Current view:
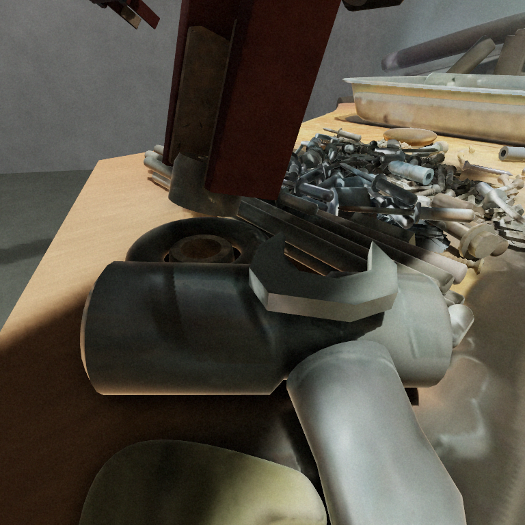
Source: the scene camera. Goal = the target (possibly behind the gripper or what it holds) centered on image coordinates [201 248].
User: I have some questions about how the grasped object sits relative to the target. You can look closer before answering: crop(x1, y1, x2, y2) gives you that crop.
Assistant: crop(140, 140, 290, 290)
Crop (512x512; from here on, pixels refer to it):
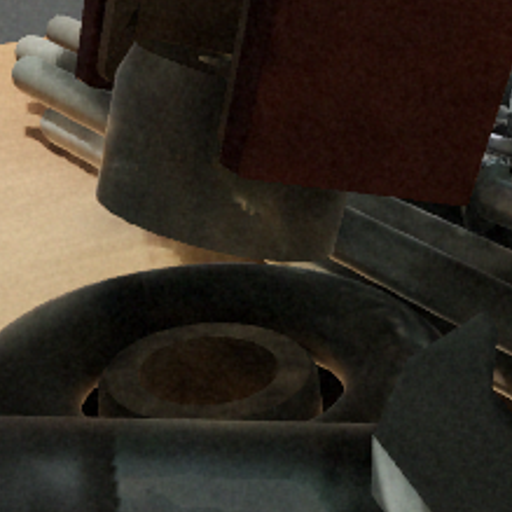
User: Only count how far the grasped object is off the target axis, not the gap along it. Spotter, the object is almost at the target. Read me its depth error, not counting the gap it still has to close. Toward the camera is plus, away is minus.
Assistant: -1 mm
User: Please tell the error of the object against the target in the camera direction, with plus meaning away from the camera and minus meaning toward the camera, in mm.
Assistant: +1 mm
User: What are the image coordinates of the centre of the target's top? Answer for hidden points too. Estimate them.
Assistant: (209, 369)
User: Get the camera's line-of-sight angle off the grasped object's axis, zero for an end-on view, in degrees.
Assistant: 76.5°
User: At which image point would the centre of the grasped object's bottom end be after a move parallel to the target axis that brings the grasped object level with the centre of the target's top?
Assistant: (228, 362)
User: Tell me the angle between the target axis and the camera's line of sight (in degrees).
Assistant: 60.8°
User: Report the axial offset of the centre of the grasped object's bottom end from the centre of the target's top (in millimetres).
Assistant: 15 mm
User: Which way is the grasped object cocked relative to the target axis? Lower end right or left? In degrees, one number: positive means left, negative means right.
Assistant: 16.2
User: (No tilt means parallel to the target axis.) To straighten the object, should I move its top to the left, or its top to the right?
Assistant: Top to the left
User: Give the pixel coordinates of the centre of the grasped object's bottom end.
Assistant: (217, 220)
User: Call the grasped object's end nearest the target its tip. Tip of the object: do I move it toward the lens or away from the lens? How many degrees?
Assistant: Away from the lens, 7.7°
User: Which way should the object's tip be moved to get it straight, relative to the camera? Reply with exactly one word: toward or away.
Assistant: away
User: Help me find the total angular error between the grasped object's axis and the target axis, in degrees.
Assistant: 17.8°
